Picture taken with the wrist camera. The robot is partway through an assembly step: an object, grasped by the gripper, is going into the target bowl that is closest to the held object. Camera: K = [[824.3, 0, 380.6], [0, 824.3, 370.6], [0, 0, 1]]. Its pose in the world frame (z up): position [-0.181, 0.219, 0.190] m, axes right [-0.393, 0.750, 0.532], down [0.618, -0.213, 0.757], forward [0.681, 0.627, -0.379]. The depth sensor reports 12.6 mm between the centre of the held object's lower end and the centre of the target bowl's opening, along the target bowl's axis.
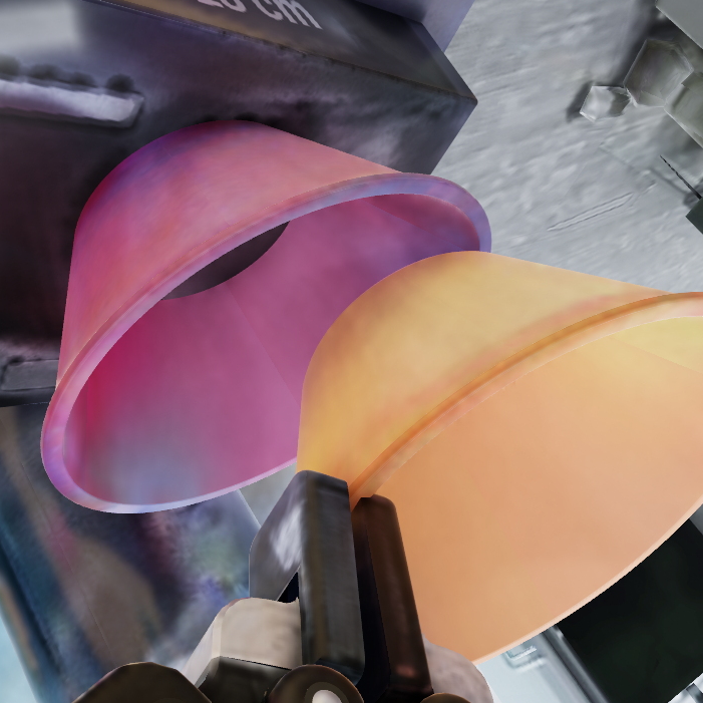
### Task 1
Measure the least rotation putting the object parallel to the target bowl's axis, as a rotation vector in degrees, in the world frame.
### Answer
[-10, 10, 0]
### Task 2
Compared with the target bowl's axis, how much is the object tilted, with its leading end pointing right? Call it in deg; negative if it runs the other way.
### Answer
1
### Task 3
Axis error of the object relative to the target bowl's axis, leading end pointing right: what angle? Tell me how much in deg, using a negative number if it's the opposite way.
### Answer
1
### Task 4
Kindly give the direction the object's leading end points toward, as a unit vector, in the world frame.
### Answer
[0.18, 0.18, -0.97]
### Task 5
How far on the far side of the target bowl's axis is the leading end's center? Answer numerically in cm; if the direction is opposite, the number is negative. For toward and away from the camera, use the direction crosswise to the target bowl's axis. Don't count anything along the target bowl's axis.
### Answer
0.77
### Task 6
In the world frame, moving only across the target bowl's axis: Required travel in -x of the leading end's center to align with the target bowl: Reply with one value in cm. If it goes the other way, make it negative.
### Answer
-1.27
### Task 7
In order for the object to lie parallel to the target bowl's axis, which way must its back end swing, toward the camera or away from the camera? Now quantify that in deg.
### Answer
15° away
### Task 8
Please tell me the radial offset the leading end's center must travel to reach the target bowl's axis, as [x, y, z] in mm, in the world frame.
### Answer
[12.7, -26.1, 0.0]
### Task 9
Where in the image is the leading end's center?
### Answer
(417, 352)
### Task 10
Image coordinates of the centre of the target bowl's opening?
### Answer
(290, 368)
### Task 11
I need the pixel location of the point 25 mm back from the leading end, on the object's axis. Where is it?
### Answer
(468, 422)
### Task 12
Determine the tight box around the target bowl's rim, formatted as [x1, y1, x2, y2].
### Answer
[65, 193, 477, 504]
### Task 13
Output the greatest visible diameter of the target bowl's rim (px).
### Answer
468
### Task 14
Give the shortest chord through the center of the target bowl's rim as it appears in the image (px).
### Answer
211
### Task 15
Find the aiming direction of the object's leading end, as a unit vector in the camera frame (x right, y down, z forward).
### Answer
[-0.45, -0.66, 0.60]
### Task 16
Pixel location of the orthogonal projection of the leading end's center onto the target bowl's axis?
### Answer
(316, 407)
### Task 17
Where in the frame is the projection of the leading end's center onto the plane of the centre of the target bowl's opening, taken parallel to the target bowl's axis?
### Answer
(390, 315)
